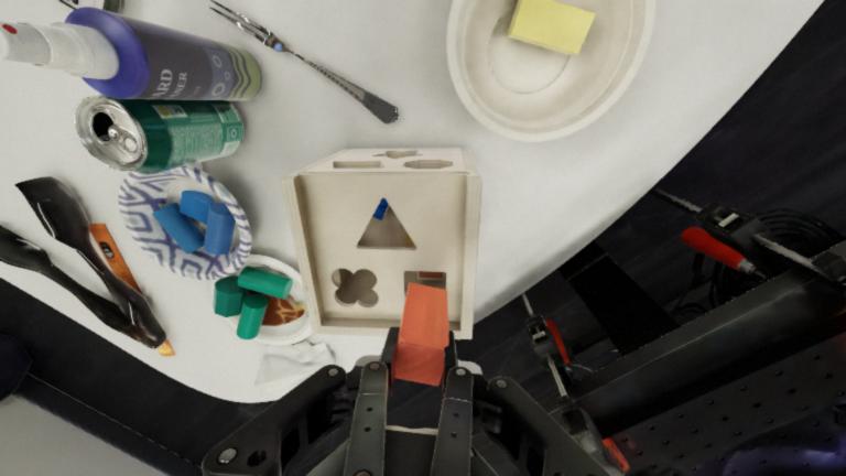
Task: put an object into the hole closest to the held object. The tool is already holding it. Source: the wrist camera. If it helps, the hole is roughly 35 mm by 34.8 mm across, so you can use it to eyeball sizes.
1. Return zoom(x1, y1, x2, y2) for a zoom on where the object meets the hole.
zoom(280, 220, 480, 420)
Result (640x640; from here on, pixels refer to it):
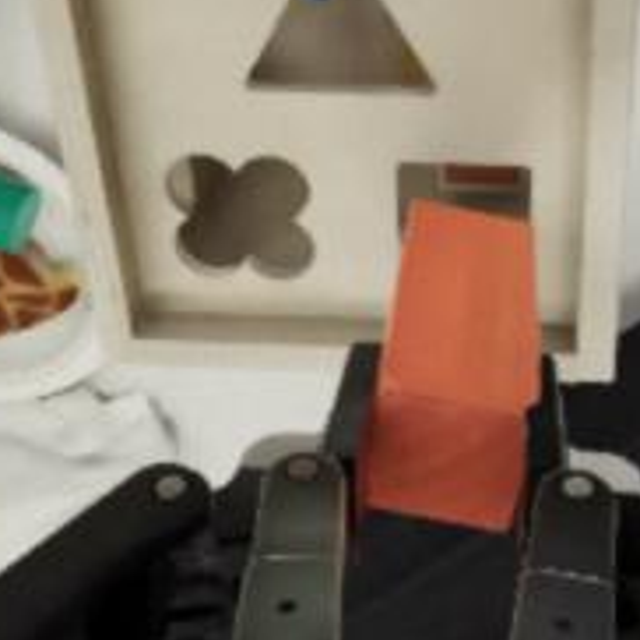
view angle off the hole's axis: 34°
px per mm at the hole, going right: 3.8

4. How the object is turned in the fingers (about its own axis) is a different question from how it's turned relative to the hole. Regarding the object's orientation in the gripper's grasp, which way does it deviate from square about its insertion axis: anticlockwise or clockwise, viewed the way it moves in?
Clockwise

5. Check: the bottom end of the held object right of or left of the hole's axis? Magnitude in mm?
right, 0.6 mm

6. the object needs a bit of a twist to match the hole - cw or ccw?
ccw

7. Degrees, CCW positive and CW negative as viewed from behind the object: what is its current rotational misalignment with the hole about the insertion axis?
-12°
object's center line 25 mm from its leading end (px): (456, 332)
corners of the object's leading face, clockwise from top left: (412, 196), (536, 221), (508, 320), (391, 297)
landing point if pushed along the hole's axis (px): (469, 198)
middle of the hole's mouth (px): (464, 222)

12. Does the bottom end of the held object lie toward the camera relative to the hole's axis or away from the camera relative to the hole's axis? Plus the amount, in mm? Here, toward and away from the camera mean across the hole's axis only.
toward, 7.6 mm

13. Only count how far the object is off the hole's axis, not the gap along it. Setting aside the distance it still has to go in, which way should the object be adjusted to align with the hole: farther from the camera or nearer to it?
Farther
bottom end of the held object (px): (462, 260)
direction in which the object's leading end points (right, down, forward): [0.05, -0.41, 0.91]
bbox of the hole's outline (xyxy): [395, 162, 531, 279]
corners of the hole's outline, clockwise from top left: (395, 162), (531, 166), (529, 279), (400, 274)
